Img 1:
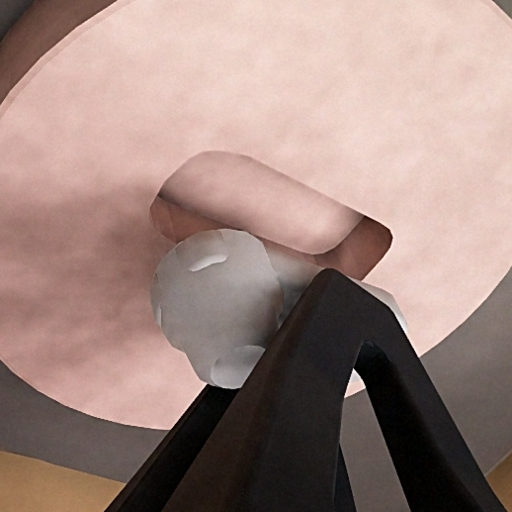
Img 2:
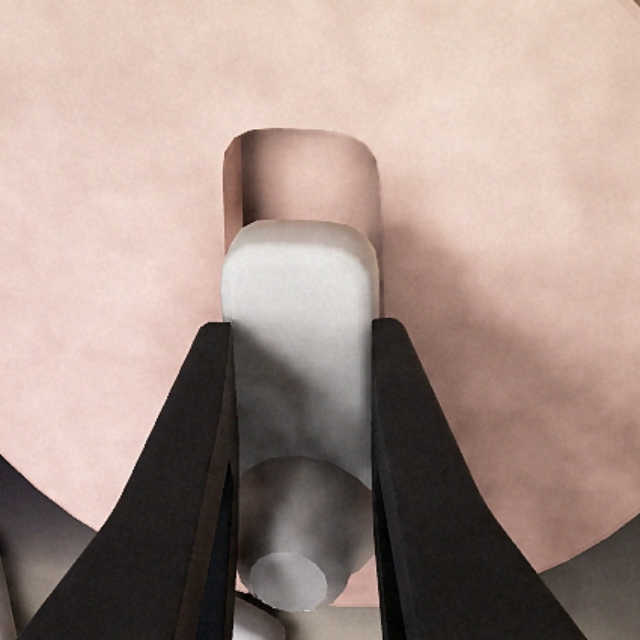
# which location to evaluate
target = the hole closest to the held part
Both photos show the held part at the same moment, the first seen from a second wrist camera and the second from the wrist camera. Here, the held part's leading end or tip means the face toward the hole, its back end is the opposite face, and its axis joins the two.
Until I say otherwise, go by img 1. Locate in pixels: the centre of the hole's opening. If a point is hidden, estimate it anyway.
(276, 228)
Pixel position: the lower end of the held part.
(275, 291)
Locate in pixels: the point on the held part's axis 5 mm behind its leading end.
(284, 314)
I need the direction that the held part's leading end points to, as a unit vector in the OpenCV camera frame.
[-0.27, -0.51, 0.81]
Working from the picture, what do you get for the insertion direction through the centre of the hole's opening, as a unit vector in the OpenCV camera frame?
[-0.24, -0.50, 0.83]
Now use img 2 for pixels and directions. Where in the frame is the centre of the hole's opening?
(304, 302)
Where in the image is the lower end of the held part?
(310, 386)
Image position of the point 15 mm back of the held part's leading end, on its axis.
(289, 463)
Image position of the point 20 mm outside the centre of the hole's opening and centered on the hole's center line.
(278, 396)
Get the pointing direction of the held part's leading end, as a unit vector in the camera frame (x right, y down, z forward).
[0.16, -0.50, 0.85]
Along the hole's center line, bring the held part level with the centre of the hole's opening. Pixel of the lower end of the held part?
(326, 321)
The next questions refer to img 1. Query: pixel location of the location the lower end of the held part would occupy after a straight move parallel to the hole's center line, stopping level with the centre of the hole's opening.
(255, 234)
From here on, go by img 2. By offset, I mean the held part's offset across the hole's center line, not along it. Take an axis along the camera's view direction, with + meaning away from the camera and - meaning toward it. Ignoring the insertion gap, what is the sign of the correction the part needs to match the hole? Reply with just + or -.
-
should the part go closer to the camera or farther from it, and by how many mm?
closer to the camera, 2.0 mm
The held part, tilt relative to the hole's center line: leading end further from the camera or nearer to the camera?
further
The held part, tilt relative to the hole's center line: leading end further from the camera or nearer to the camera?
further
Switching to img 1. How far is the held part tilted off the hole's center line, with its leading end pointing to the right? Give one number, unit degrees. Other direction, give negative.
-1
